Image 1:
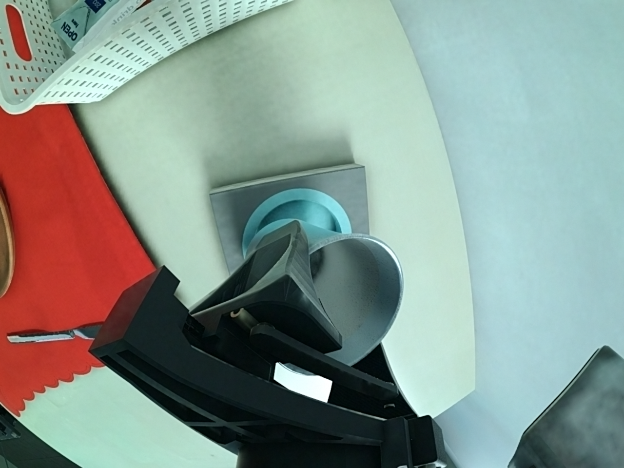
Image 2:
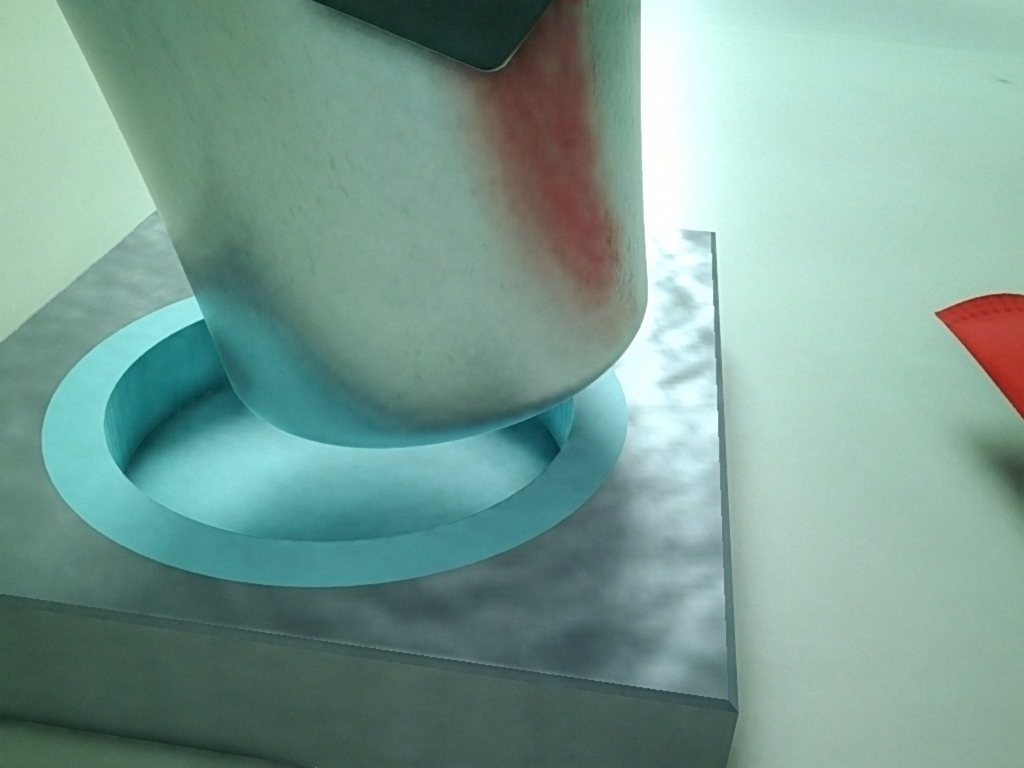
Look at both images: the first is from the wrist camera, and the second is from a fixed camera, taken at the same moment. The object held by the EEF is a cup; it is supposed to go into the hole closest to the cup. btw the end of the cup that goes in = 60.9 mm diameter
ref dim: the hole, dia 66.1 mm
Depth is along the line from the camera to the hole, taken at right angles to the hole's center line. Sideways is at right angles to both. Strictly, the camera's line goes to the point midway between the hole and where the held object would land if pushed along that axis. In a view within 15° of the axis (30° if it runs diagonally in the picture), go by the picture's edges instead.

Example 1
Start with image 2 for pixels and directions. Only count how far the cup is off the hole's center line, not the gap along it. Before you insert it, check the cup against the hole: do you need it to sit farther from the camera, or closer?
Closer
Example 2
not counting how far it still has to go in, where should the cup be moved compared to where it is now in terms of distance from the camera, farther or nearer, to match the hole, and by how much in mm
nearer, 2.4 mm
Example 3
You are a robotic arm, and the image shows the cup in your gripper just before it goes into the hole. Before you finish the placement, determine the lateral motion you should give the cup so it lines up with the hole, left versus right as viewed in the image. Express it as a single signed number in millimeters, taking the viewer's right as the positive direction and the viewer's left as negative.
-14.0 mm
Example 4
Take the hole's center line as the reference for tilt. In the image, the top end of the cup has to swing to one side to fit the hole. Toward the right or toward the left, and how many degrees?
Toward the right, 12°
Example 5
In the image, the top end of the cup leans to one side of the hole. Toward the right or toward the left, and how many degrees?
Toward the left, 12°
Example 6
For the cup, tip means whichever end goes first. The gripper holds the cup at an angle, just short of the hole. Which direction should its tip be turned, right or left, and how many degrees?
Left, 12 degrees
